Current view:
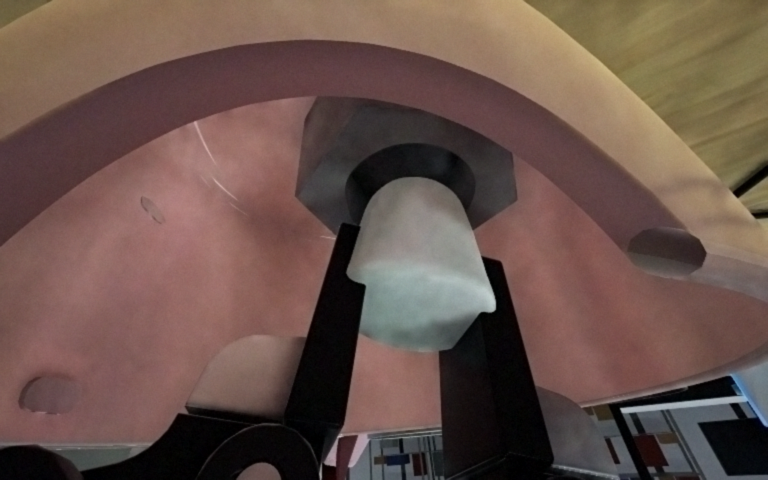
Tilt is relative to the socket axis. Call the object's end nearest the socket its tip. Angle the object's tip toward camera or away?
toward

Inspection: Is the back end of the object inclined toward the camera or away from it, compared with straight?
The back end is inclined 16° toward the camera.

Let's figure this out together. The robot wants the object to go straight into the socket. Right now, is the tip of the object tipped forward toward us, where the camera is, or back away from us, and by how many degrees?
Back away from us, 16 degrees.

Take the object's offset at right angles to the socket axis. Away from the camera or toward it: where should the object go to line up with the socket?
Toward it

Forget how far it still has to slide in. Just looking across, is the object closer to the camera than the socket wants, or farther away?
farther away

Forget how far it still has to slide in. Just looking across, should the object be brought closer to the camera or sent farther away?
closer

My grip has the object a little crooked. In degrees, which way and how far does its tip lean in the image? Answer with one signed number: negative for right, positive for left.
-6°

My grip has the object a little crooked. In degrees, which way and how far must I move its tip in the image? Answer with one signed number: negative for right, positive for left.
6°

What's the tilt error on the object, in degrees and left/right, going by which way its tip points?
6° right
